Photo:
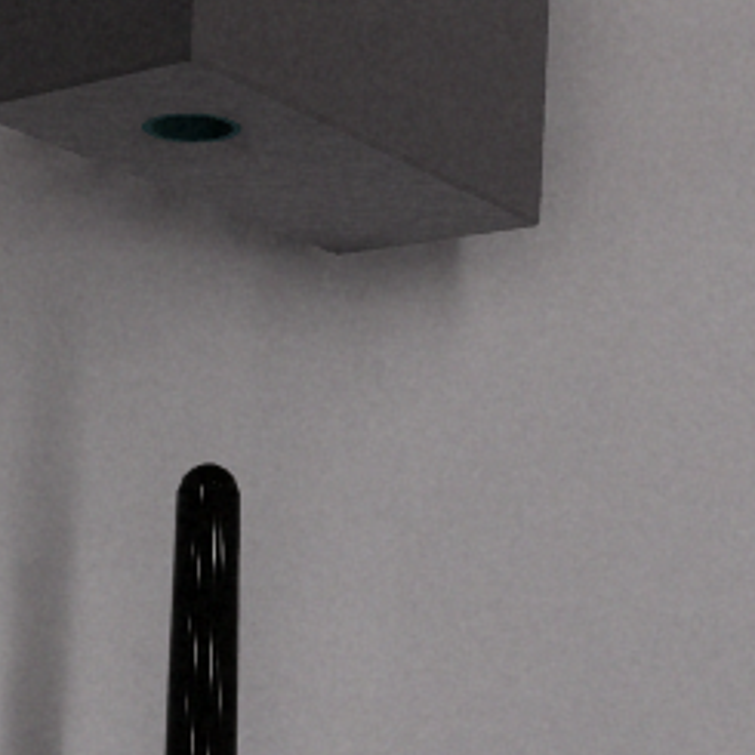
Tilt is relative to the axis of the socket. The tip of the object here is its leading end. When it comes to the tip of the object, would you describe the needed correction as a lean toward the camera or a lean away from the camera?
Toward
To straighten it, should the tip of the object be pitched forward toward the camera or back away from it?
The tip should be pitched forward toward the camera.
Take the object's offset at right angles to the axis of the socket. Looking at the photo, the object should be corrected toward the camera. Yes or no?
Yes
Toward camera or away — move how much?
2 mm toward the camera.
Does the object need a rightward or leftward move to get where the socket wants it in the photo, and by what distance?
Leftward, 2 mm
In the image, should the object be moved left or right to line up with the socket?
Left
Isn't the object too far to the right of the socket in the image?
Yes
